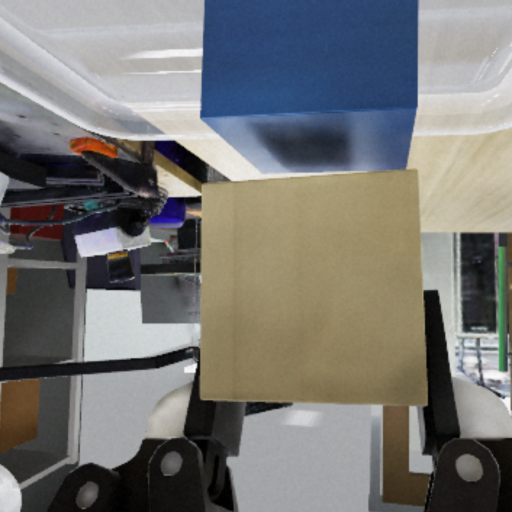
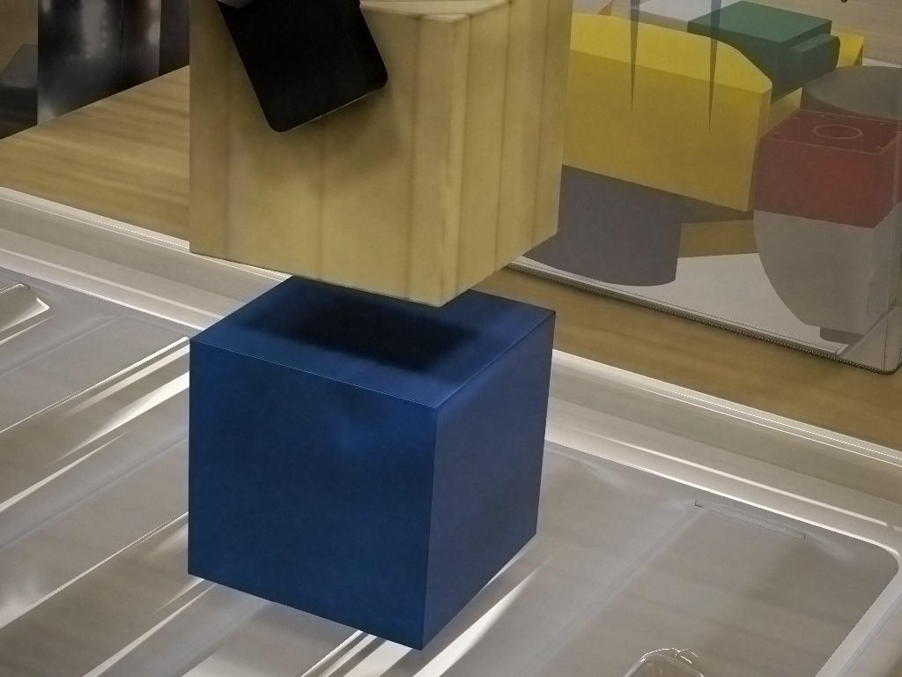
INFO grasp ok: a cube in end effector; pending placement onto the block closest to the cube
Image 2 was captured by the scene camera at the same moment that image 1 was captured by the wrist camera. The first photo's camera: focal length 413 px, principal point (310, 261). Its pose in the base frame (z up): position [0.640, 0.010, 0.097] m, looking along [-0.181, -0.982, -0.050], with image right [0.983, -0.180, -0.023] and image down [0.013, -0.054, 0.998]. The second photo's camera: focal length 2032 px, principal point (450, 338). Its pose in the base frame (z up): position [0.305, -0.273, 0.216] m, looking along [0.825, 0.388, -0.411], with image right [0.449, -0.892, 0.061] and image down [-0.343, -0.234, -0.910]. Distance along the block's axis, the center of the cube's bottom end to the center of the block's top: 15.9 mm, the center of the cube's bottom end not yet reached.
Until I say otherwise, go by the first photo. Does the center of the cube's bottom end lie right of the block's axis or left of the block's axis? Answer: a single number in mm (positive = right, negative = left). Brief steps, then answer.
Leading end at (321, 201), block at (320, 149)
Gap along the axis ≈ 15.9 mm
Pushed straight on, it lands at (322, 147)
Its miss has a component of 2.1 px right
Scale that way ≈ 3.41 px/mm
Offset = 2.1 / 3.41 = 0.6 mm
=> 0.6
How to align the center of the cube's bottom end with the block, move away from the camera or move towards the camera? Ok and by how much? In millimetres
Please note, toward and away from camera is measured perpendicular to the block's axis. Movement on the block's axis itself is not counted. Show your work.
The first photo: leading end at (321, 201), block at (320, 149)
The second photo: leading end at (378, 243), block at (378, 323)
Let g be the gap along the axis, d the offset away from the first photo's camera, and s the offset to the right in the first photo
s ≈ 0.6 mm
In the first photo it looks 14.7 mm out along the axis: 0.95 g + 0.31 d = 14.7
In the second photo it looks -0.8 mm across the axis (right is positive): 0.8 d + 0.6 s = -0.8
Solving: g = 15.9 mm, d = -1.5 mm
=> 1.5 mm away
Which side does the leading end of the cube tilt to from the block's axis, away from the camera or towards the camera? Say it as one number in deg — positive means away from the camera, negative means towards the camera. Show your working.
Leading end at (321, 201)
50 mm back along its center line: (324, 378)
If it were straight, that would be at (317, 376)
The difference has a component of 1.8 px towards the camera
At about 0.82 px/mm, that's 1.8 / 0.82 = 2.2 mm
Its tail end leans asin(2.2 / 50) = 3° that way, so its leading end points away from the camera
=> 3
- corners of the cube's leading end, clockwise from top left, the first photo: (200, 182), (418, 167), (406, 215), (263, 222)
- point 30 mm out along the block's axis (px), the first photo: (318, 250)
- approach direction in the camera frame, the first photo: [0.02, -1.00, 0.05]
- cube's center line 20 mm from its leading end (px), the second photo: (381, 141)
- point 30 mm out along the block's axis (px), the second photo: (385, 176)
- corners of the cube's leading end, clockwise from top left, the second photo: (187, 253), (325, 188), (558, 234), (439, 309)
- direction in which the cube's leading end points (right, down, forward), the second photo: [-0.05, 0.93, 0.36]
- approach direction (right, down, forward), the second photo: [-0.06, 0.91, 0.41]
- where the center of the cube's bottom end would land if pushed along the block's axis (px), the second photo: (374, 320)
